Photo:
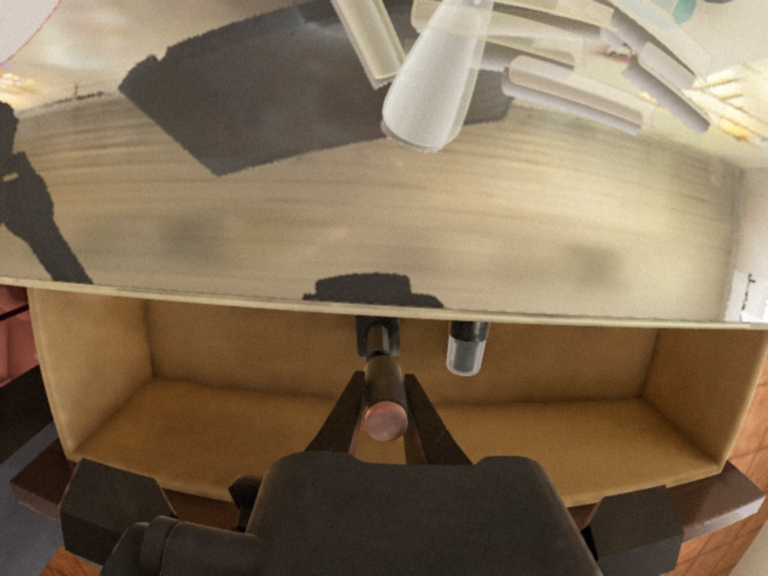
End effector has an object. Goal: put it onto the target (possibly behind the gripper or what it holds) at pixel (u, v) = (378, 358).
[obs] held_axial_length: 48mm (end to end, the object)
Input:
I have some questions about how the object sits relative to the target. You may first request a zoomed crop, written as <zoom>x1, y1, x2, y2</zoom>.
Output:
<zoom>320, 330, 450, 460</zoom>
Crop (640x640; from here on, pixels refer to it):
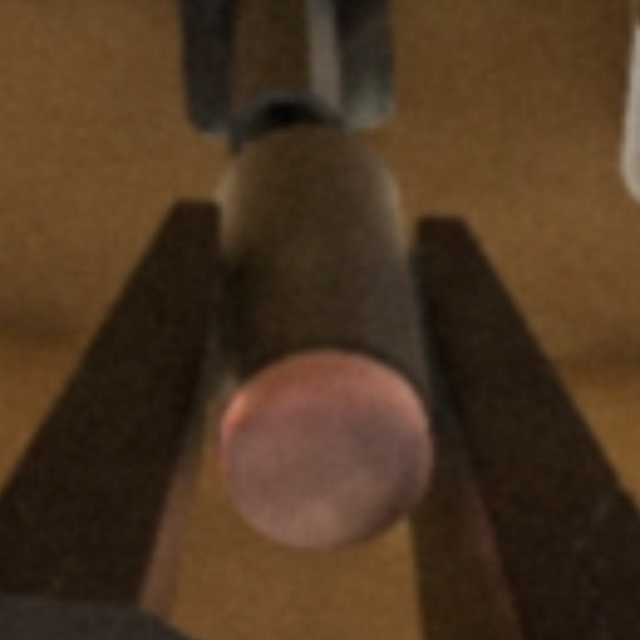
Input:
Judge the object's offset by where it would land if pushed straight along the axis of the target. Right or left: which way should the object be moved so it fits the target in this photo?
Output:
left
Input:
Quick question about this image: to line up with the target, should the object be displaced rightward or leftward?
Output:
It should be displaced leftward.
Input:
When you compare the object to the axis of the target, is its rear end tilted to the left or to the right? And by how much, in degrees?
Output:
1 degree right
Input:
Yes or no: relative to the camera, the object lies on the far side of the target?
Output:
No
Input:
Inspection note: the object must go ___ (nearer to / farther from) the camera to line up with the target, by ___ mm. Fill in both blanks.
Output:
Farther from, 3.7 mm
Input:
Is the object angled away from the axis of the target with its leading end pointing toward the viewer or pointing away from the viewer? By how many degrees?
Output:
1 degree away
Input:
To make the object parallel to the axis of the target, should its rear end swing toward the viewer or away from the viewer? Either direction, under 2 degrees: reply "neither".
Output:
neither
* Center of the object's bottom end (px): [307, 208]
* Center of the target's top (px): [286, 142]
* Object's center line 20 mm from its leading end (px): [314, 303]
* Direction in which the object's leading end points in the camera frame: [-0.03, -0.20, 0.98]
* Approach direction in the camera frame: [-0.02, -0.22, 0.97]
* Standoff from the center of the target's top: 24.5 mm
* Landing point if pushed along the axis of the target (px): [303, 110]
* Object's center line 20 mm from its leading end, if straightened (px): [311, 308]
